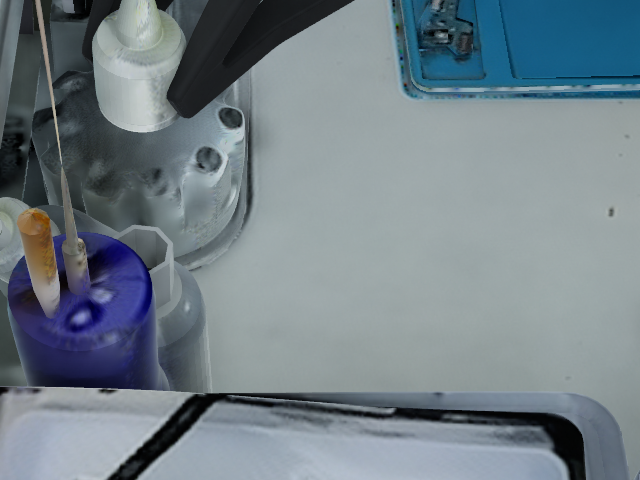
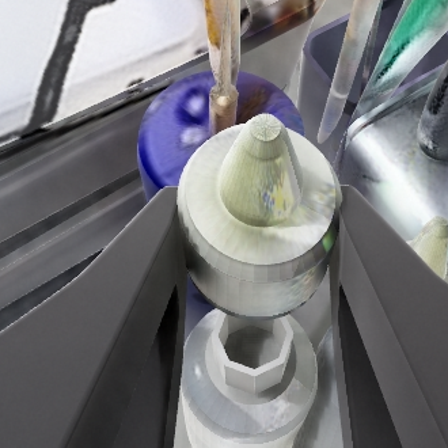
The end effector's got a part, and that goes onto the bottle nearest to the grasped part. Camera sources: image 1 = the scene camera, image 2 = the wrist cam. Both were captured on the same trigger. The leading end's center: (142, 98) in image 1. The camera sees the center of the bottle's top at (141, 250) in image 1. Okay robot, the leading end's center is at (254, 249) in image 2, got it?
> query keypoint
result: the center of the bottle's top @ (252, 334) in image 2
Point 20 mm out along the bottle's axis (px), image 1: (138, 205)
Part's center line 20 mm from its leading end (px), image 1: (141, 40)
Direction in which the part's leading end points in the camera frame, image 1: [-0.07, 0.61, 0.79]
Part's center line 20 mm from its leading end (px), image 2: (256, 195)
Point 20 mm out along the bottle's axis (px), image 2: (253, 306)
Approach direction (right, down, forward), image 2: [0.01, 0.52, 0.86]
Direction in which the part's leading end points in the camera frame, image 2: [0.02, 0.50, 0.86]
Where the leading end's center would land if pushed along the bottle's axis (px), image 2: (251, 351)
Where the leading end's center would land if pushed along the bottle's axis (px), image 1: (149, 241)

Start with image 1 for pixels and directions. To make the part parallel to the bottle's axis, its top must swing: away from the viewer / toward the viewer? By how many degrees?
1° toward

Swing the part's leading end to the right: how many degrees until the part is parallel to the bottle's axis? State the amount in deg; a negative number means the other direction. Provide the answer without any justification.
1

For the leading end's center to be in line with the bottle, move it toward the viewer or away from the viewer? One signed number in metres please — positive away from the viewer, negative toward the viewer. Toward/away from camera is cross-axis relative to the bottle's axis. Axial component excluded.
-0.003

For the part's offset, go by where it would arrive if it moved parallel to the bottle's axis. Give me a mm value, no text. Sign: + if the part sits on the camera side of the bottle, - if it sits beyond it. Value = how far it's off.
-3

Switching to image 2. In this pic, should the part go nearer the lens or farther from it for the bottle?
Farther

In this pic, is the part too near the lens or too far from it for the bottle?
Too near
